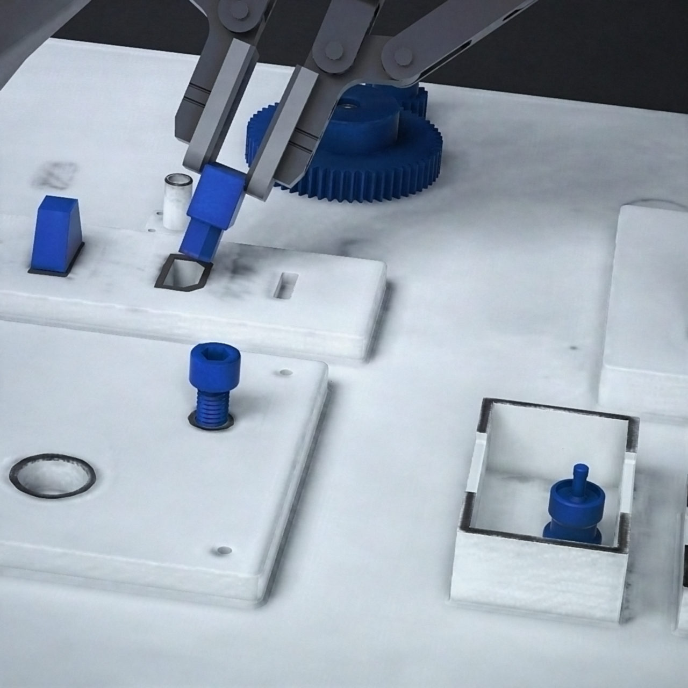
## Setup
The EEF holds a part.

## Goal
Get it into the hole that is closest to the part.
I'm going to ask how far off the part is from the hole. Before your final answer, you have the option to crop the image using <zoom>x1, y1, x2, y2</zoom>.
<zoom>90, 170, 280, 360</zoom>
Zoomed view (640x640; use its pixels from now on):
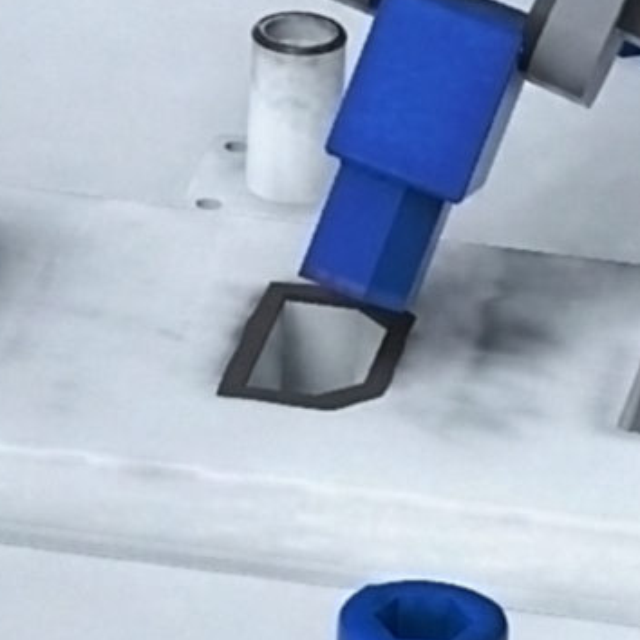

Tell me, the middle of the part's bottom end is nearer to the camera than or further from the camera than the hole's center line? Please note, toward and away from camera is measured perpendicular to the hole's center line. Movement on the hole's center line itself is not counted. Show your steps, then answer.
Leading end at (358, 287), hole at (320, 345)
Gap along the axis ≈ 7.3 mm
Pushed straight in, it lands at (354, 365)
Its miss has a component of 18.2 px nearer to the camera
Scale that way ≈ 5.31 px/mm
Offset = 18.2 / 5.31 = 3.4 mm
=> Nearer

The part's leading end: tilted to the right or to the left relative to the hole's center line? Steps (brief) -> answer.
Leading end at (358, 287)
20 mm back along its center line: (445, 63)
If it were straight, that would be at (369, 67)
The difference has a component of 75.7 px to the right
At about 12.16 px/mm, that's 75.7 / 12.16 = 6.2 mm
Its top leans asin(6.2 / 20) = 18° that way, so its leading end points to the left
=> Left

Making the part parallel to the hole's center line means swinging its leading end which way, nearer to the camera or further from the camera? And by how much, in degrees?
Further, 19 degrees
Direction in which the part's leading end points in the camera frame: [-0.37, 0.92, 0.12]
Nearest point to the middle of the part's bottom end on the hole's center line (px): (324, 267)
